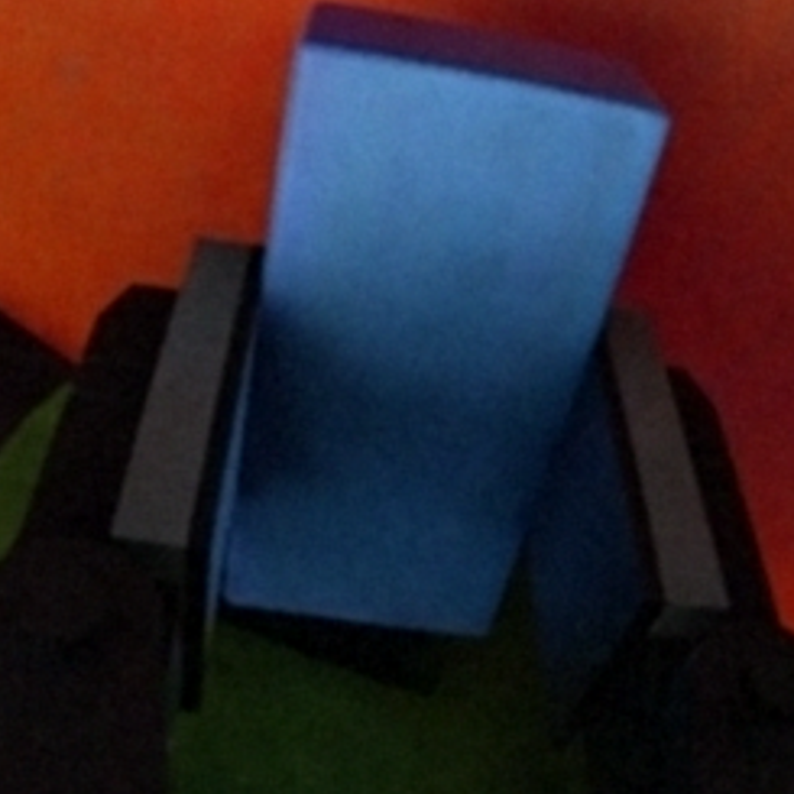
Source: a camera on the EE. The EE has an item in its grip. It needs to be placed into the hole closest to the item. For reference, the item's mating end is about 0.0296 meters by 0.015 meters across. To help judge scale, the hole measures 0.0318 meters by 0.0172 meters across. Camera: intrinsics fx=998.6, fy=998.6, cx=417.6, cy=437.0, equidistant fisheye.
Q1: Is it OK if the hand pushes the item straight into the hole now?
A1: Not yet. Swing the item's tail end 8° right and 13° to the near side, pivoting on its leading end. Twist it 11° clockwise, as seen from its tail end. Move the item 2 mm left and 2 mm to the far side. Then guide it straight in.

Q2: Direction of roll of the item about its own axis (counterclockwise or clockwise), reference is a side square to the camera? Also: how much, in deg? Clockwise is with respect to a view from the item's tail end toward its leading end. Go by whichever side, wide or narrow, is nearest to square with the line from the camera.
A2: 7° counterclockwise

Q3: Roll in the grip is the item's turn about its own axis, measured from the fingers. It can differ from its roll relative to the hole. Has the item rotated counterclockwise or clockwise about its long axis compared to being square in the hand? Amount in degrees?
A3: 2° clockwise
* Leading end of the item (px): (357, 577)
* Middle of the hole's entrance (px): (330, 596)
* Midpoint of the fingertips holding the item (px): (404, 387)
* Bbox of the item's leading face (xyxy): [220, 514, 485, 643]
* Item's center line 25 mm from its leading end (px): (398, 400)
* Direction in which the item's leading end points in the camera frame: [-0.20, 0.78, 0.59]
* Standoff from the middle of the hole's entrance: 10 mm
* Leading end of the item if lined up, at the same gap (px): (347, 558)
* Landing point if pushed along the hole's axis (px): (339, 614)
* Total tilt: 15°
